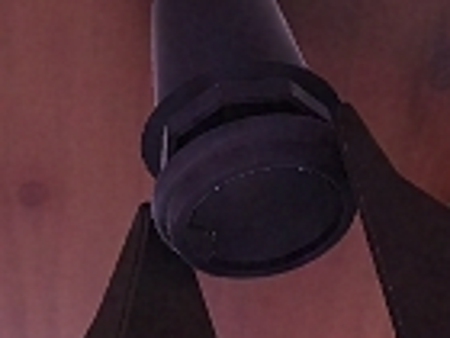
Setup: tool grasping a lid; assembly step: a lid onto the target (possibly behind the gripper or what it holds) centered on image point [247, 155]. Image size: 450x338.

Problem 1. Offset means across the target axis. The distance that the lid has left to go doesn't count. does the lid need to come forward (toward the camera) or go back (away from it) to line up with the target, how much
forward, 2 mm
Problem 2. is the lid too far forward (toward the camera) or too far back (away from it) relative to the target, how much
too far back, 2 mm
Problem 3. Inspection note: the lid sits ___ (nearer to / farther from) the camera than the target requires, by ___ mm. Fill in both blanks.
Farther from, 2 mm
